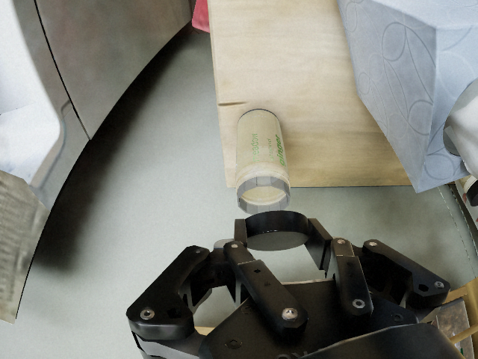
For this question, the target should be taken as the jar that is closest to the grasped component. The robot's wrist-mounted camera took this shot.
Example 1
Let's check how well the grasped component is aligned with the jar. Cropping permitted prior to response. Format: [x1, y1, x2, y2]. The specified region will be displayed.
[200, 150, 320, 270]
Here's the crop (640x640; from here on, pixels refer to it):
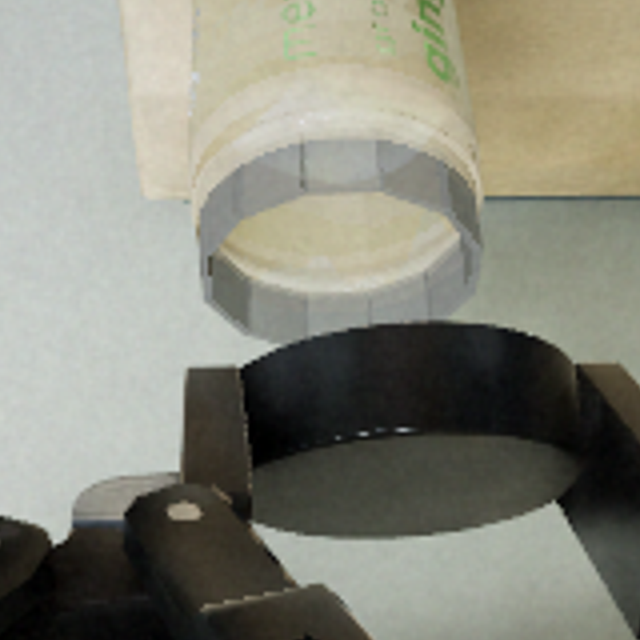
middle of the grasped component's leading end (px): (398, 395)
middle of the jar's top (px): (341, 276)
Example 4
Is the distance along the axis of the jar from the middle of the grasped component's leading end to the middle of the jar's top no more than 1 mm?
no
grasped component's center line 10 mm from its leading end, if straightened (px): (402, 459)
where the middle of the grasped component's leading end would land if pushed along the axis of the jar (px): (388, 264)
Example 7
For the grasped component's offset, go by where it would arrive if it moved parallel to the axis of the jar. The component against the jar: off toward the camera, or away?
toward the camera
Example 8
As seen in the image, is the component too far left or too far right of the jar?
Too far right
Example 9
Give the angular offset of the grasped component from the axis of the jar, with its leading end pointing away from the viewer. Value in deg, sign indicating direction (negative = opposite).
-9
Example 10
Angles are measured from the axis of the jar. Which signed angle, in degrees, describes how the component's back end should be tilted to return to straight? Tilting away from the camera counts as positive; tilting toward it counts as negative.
-9°
